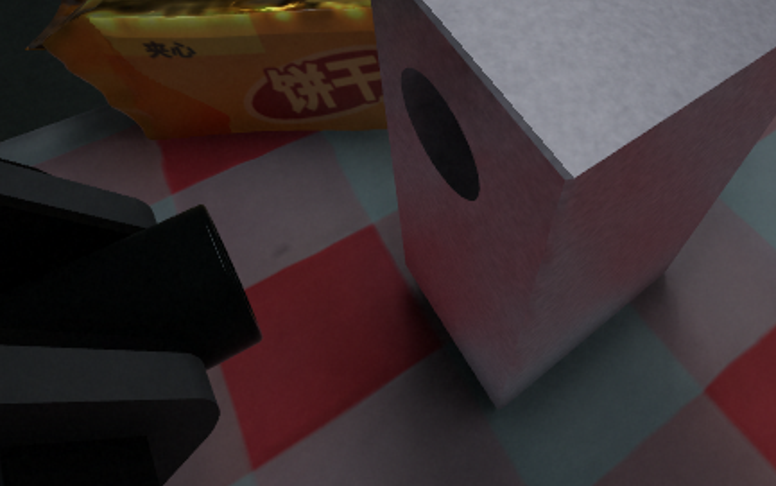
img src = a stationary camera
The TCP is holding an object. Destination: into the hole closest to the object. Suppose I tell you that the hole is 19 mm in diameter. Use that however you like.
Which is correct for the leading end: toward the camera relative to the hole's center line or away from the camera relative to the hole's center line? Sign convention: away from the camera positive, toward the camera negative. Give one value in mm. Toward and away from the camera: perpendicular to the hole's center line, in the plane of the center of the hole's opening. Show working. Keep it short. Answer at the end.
Leading end at [234, 270], hole at [438, 135]
Gap along the axis ≈ 26.3 mm
Pushed straight in, it lands at [445, 155]
Its miss has a component of 3.1 px away from the camera
Scale that way ≈ 2.17 px/mm
Offset = 3.1 / 2.17 = 1.4 mm
So: 1.4
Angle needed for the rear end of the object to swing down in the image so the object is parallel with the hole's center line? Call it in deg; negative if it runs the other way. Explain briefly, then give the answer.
Leading end at [234, 270]
10 mm back along its center line: [126, 323]
If it were straight, that would be at [129, 328]
The difference has a component of 5.1 px up in the image
At about 10.01 px/mm, that's 5.1 / 10.01 = 0.5 mm
Its rear end leans asin(0.5 / 10) = 3° that way, so its leading end points down in the image
So: 3
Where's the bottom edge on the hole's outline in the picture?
[473, 200]
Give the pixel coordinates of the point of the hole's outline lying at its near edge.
[458, 123]
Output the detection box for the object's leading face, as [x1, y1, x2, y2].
[203, 202, 264, 339]
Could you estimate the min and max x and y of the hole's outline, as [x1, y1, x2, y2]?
[400, 67, 479, 200]
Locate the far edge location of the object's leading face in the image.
[234, 268]
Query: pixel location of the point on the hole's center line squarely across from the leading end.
[221, 248]
